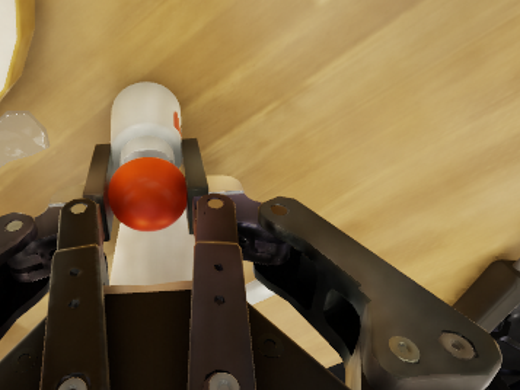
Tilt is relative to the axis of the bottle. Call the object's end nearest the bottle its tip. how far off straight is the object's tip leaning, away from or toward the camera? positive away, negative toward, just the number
+4.5°
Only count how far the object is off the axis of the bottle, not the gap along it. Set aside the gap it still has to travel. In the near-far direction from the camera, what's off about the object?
It's too far from the camera.
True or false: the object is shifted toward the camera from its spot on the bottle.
False
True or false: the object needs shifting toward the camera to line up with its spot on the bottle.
True
